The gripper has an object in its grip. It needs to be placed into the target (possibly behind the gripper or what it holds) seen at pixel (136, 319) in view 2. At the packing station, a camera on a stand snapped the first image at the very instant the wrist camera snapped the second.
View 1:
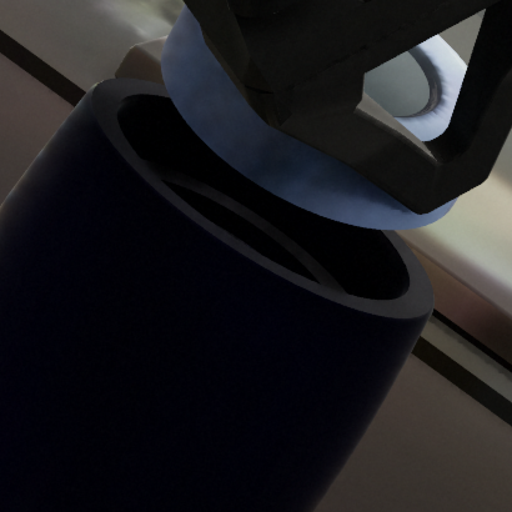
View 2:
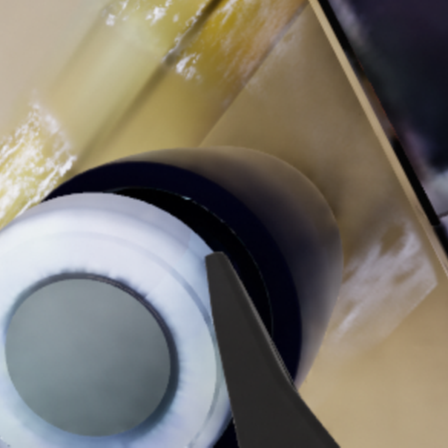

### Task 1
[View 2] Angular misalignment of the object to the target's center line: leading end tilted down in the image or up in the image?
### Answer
Up
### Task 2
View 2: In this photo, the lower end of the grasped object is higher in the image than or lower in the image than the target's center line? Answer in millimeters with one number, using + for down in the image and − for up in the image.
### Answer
-1.3
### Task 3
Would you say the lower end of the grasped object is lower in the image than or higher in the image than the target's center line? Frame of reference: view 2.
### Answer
Higher
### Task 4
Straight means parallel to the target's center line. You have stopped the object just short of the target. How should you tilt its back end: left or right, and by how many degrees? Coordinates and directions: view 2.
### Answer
Left, 11°
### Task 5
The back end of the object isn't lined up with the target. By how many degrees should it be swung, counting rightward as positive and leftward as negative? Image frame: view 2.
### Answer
-11°
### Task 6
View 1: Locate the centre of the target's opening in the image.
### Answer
(264, 194)
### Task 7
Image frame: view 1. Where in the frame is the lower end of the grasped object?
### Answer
(311, 118)
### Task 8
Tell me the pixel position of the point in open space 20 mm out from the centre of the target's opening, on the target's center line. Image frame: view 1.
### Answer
(323, 104)
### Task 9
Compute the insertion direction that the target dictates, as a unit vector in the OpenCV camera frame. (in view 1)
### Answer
[-0.51, 0.78, 0.37]
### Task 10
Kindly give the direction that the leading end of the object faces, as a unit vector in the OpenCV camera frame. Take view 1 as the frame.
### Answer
[-0.40, 0.71, 0.58]
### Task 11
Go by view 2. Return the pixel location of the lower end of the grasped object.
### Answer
(99, 329)
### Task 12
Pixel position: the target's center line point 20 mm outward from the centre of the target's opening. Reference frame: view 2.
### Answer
(105, 341)
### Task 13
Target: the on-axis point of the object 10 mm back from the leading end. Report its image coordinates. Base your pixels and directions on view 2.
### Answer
(90, 349)
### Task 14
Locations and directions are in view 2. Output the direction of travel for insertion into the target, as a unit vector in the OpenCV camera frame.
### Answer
[0.39, -0.03, 0.92]
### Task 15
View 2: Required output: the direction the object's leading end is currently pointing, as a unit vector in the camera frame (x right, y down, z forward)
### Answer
[0.21, -0.19, 0.96]
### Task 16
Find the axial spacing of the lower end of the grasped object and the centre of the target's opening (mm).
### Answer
15.8
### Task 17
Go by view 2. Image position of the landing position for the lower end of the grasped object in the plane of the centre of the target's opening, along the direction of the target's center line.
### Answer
(124, 312)
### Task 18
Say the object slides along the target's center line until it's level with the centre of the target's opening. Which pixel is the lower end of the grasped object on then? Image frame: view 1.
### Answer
(265, 189)
